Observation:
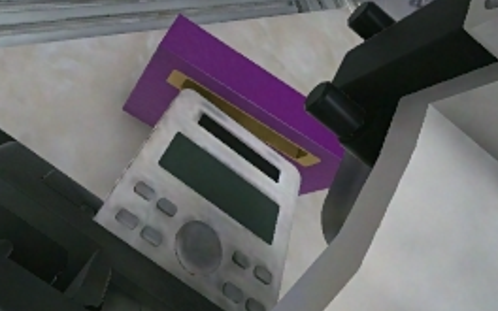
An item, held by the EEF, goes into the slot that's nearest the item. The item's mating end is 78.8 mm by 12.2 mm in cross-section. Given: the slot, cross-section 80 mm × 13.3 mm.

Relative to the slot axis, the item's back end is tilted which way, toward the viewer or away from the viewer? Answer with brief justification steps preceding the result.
If it were straight, the item would be seen about 63° from end-on
It's seen about 42° from end-on
Its back end leans 63 - 42 = 21° toward the viewer, so its leading end points away from the viewer
=> Toward
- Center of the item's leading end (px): (239, 134)
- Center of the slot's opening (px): (244, 121)
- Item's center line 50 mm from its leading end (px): (209, 207)
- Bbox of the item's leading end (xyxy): [179, 86, 299, 178]
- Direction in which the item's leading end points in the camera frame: [0.30, -0.52, 0.80]
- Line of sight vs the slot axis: 61°
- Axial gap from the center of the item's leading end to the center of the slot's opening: 8.4 mm
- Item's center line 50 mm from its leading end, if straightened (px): (203, 223)
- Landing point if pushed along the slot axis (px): (244, 121)
